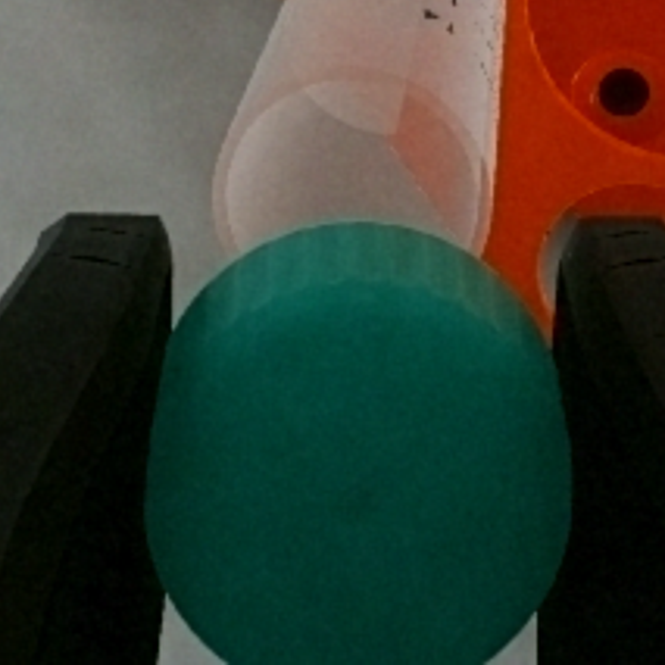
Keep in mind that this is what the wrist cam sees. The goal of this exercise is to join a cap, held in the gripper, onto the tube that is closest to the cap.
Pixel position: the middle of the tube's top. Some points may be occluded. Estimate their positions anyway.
(351, 202)
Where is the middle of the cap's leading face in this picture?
(356, 424)
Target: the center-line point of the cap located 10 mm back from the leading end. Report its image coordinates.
(359, 497)
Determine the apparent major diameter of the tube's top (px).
282
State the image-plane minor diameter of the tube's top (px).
264
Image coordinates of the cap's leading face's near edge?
(403, 222)
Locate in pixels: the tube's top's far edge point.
(319, 330)
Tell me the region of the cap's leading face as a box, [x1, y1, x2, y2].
[148, 218, 563, 627]
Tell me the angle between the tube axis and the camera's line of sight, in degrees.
22
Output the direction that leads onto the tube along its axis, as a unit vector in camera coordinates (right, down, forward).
[0.07, -0.18, 0.98]
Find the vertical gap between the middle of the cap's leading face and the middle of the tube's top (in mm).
20.1
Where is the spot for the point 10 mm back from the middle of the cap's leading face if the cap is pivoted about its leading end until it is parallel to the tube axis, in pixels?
(334, 525)
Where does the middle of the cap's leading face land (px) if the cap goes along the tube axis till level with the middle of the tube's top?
(390, 265)
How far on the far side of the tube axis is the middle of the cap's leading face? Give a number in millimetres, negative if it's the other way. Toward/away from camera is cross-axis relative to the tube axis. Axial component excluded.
3.3
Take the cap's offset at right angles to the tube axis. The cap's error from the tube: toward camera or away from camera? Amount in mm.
Away from camera, 3.3 mm.
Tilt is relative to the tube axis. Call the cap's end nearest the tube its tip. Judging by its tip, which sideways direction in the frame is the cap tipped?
Left
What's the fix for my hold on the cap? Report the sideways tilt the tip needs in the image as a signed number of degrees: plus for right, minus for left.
5°
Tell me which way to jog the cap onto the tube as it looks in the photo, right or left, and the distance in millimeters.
Left, 3.2 millimeters
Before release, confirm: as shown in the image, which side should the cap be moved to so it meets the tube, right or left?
Left
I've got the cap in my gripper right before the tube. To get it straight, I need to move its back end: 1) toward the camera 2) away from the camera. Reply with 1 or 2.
2
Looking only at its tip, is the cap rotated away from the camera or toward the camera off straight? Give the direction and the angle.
Away from the camera, 9°
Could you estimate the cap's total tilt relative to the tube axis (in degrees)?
10
